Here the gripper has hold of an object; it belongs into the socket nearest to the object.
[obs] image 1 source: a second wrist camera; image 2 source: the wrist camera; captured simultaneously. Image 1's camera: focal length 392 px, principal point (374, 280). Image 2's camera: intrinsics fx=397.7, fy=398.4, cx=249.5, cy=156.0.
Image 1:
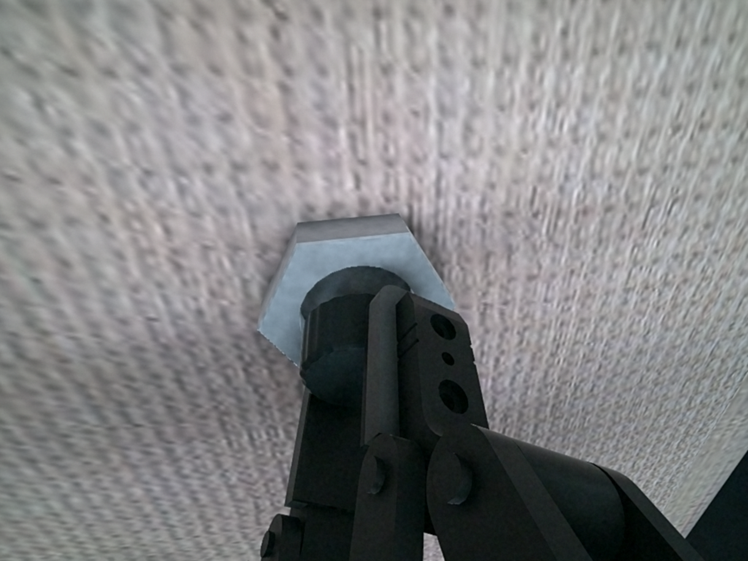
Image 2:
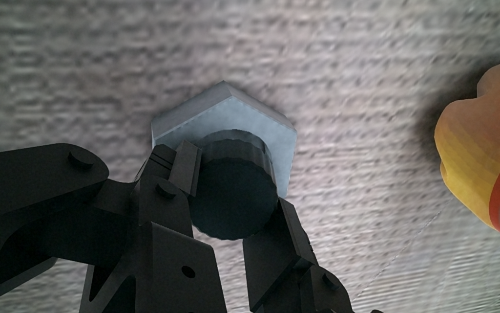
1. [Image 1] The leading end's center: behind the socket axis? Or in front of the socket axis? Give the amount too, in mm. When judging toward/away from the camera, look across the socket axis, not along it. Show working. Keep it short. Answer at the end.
Image 1: leading end at (360, 332), socket at (359, 318)
Image 2: leading end at (230, 180), socket at (226, 171)
Let g be the gap along the axis, d the offset away from image 1's camera, and s the offset to the right in image 1
s ≈ -0.5 mm
In image 1 it looks 3.9 mm out along the axis: 0.6 g + 0.8 d = 3.9
In image 2 it looks 3.3 mm out along the axis: 0.59 g - 0.21 d + 0.78 s = 3.3
Solving: g = 6.3 mm, d = 0.1 mm
Final answer: Behind, 0.1 mm
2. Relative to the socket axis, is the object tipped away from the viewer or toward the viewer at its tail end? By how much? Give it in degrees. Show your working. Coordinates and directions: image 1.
If it were straight, the object would be seen about 39° from end-on
It's seen about 52° from end-on
Its tail end leans 52 - 39 = 13° away from the viewer, so its leading end points toward the viewer
Final answer: Away, 13 degrees
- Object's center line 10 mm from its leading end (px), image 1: (361, 362)
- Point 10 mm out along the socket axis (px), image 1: (363, 340)
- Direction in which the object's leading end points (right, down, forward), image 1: [-0.04, -0.70, 0.71]
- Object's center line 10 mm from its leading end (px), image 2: (230, 194)
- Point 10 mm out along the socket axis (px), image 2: (233, 187)
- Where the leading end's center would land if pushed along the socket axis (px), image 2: (226, 170)
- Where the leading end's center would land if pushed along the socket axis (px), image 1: (357, 318)
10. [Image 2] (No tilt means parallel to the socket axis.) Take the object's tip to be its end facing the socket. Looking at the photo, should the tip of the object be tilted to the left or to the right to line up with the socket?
To the left.
